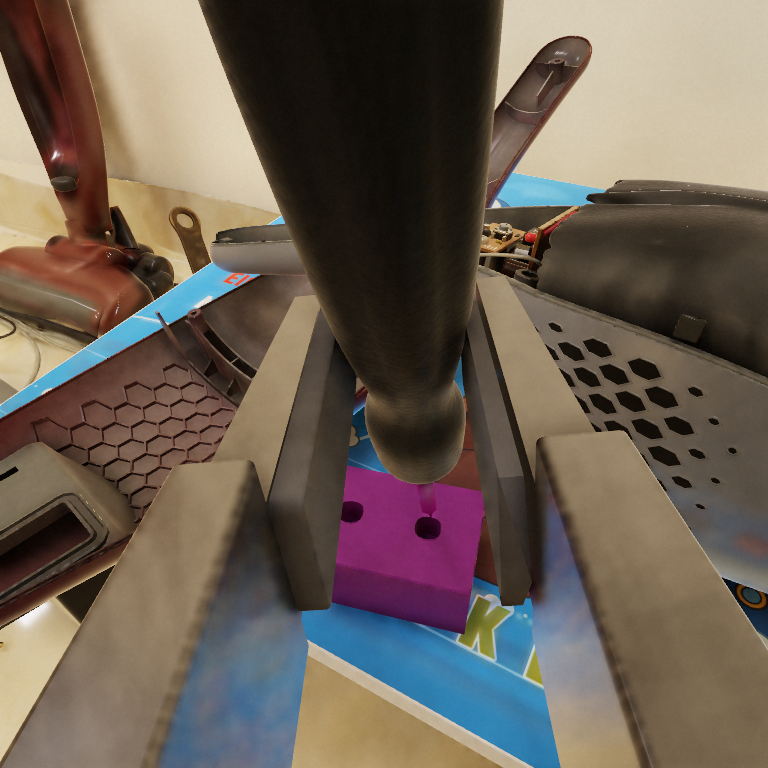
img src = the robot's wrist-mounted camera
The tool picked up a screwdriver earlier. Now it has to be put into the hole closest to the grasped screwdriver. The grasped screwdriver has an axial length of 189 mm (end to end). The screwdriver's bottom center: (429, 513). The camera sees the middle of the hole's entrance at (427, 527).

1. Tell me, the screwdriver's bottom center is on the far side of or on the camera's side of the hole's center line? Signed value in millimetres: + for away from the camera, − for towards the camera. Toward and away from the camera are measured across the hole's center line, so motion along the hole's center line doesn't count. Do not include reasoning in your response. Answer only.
2
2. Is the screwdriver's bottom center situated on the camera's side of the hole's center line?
no
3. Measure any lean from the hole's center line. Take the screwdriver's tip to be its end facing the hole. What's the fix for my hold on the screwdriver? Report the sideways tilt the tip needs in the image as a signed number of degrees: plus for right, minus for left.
-2°
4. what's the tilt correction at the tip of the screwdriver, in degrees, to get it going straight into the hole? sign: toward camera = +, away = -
+25°
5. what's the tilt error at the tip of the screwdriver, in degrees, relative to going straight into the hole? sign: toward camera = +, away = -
-25°
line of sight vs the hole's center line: 35°
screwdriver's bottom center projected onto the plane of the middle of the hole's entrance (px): (429, 523)
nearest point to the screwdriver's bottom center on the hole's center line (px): (428, 518)
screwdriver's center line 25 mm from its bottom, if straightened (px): (432, 463)
